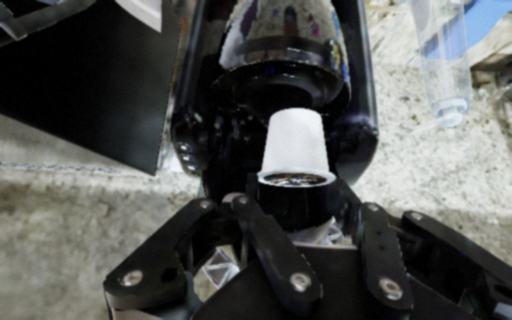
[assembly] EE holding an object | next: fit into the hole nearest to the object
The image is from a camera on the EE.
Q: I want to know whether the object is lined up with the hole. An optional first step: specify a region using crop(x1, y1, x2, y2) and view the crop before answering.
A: crop(210, 30, 370, 190)
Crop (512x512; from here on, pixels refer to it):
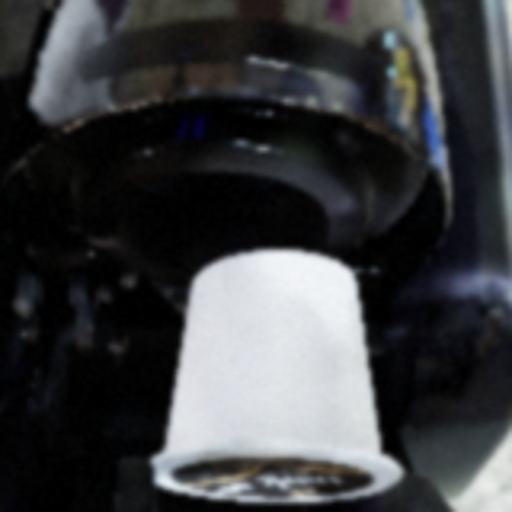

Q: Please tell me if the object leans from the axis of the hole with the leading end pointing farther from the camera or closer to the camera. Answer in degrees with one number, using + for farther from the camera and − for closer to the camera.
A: 1.6

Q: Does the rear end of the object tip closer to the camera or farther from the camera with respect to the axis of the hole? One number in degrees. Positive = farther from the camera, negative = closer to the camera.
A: -1.6

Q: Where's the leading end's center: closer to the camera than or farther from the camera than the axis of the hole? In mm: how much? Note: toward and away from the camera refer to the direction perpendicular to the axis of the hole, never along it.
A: 8.2 mm farther

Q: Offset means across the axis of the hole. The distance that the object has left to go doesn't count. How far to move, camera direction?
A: 8.2 mm toward the camera.

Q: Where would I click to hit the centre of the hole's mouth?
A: (218, 230)

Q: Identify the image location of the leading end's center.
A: (272, 289)

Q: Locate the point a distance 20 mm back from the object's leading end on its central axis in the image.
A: (272, 374)

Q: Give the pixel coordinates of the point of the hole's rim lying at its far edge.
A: (220, 275)

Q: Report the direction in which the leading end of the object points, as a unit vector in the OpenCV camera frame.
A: [0.05, -0.96, 0.27]

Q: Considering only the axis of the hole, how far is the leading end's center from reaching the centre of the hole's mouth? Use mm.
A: 9.9 mm

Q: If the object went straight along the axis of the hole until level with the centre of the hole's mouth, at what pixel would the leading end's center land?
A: (274, 248)

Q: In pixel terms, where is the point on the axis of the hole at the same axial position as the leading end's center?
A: (216, 272)
